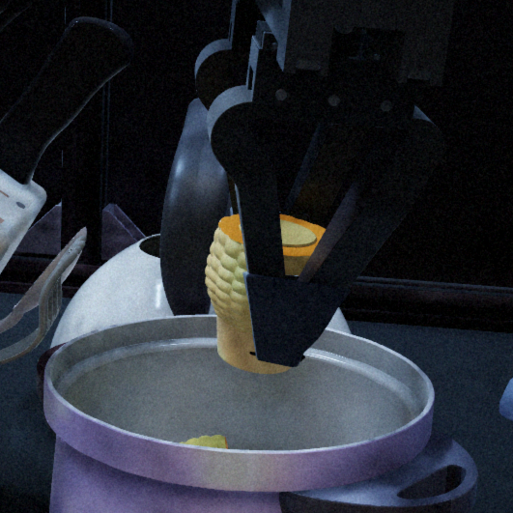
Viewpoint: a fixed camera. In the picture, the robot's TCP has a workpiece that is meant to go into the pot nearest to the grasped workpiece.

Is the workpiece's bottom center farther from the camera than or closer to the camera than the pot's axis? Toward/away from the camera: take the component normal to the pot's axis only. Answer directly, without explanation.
Closer

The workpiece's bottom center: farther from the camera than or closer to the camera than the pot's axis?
Closer

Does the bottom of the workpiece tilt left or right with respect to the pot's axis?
Left

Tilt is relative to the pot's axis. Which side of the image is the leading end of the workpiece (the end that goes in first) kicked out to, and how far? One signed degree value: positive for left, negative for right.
6.5°

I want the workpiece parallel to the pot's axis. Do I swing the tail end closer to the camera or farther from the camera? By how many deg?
6.4° farther

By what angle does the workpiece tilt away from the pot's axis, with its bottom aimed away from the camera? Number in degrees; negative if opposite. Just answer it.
6.4
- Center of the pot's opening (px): (239, 376)
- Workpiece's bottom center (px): (255, 357)
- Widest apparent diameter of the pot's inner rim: 377 px
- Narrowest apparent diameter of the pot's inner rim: 126 px
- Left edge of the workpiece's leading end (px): (216, 350)
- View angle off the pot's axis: 70.8°
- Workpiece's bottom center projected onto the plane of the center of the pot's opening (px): (254, 382)
